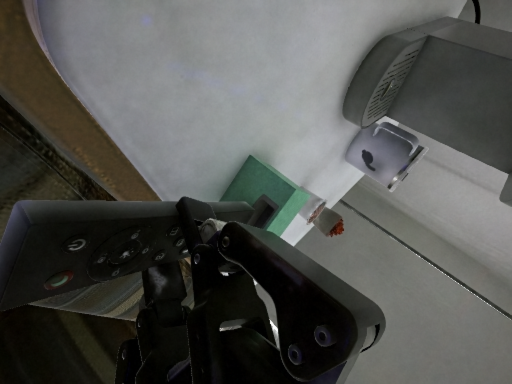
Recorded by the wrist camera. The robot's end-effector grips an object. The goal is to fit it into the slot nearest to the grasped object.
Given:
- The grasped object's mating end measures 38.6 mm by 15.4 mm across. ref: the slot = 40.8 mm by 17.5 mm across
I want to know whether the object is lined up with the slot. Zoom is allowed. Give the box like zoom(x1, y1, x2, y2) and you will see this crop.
zoom(120, 100, 340, 320)
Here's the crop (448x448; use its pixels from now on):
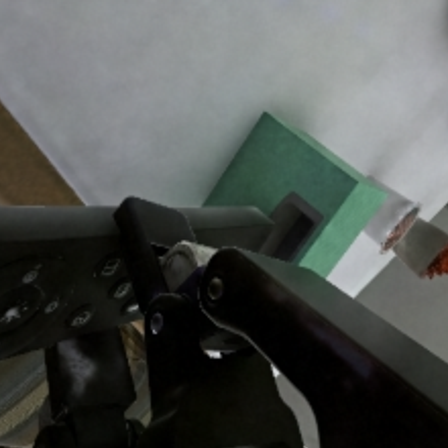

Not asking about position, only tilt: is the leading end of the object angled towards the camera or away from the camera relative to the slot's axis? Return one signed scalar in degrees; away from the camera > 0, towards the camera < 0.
1

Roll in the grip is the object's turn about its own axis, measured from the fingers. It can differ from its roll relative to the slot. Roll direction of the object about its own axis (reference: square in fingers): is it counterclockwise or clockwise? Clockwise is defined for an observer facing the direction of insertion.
Counterclockwise

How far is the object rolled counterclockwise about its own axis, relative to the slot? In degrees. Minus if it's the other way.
1

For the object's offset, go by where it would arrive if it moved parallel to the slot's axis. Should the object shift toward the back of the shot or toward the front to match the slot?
Toward the front

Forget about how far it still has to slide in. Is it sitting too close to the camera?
No

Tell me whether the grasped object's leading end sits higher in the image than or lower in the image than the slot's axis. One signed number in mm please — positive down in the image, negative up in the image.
0.6

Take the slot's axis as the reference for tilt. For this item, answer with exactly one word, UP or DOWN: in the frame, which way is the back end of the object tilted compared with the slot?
DOWN

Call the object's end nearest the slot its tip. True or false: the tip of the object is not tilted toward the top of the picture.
False
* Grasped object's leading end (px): (242, 248)
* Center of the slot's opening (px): (274, 247)
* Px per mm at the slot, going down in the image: 2.3
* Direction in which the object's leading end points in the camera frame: [0.46, 0.04, 0.89]
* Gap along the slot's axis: 2.0 mm
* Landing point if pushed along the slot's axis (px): (245, 248)
